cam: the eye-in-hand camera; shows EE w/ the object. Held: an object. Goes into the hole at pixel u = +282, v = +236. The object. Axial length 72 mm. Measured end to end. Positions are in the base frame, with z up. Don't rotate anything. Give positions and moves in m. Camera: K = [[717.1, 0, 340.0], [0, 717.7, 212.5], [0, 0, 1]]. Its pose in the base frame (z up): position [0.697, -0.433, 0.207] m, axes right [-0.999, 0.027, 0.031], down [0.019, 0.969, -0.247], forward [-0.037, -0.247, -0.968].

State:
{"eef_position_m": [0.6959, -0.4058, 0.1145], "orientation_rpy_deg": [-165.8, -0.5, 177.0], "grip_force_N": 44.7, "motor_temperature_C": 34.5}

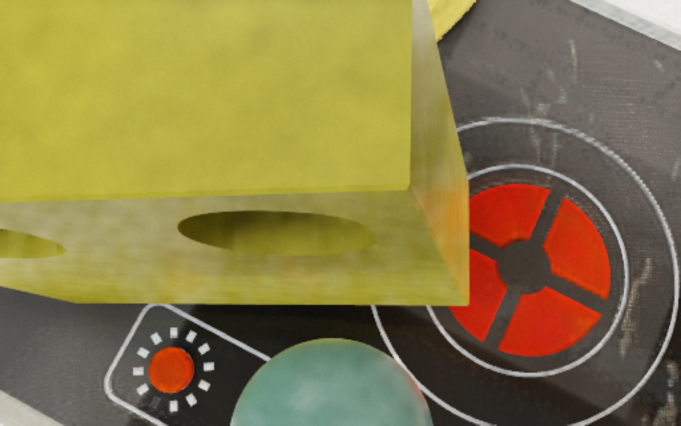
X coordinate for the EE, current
0.6959 m
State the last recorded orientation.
[-165.8, -0.5, 177.0]
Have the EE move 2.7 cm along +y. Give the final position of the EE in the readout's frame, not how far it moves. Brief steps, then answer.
Now at [0.6959, -0.4058, 0.1145]
Move by [0.0000, 0.0270, 0.0000]
x: 0.6959 + 0.0000 = 0.6959
y: -0.4058 + 0.0270 = -0.3788
z: 0.1145 + 0.0000 = 0.1145
Answer: [0.6959, -0.3788, 0.1145]
